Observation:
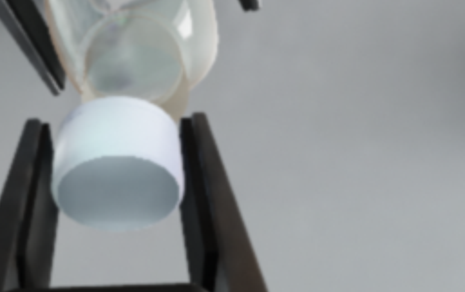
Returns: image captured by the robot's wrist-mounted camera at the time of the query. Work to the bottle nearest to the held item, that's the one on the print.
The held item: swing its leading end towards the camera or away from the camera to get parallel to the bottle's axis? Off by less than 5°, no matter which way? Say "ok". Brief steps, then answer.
If it were straight, the held item would be seen about 33° from end-on
It's seen about 46° from end-on
Its back end leans 46 - 33 = 13° away from the camera, so its leading end points towards the camera
=> Away
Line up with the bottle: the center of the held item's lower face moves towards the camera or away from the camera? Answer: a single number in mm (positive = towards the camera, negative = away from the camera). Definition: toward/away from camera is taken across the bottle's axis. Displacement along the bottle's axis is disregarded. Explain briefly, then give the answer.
Leading end at x=117, y=143, bottle at x=135, y=96
Gap along the axis ≈ 9.4 mm
Pushed straight on, it lands at x=117, y=127
Its miss has a component of 30.6 px away from the camera
Scale that way ≈ 2.82 px/mm
Offset = 30.6 / 2.82 = 10.9 mm
=> 10.9
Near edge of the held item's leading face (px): x=114, y=96
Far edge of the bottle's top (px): x=136, y=141
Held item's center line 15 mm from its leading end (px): x=118, y=181
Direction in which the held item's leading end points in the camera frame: [-0.02, -0.78, 0.63]
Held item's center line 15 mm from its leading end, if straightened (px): x=118, y=173
